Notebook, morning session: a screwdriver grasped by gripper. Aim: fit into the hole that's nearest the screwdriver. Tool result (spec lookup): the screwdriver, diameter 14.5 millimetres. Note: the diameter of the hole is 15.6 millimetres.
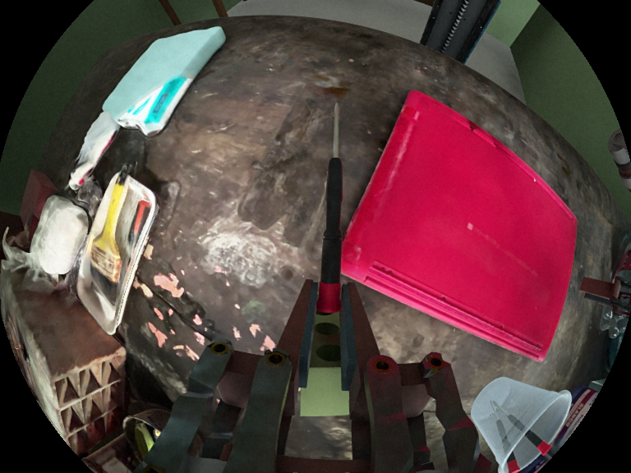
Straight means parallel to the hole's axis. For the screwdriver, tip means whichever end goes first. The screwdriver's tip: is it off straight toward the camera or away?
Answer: Toward, by 7°.
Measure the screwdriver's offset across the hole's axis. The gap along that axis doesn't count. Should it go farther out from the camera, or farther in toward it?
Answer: Farther out from the camera, 7.7 mm.
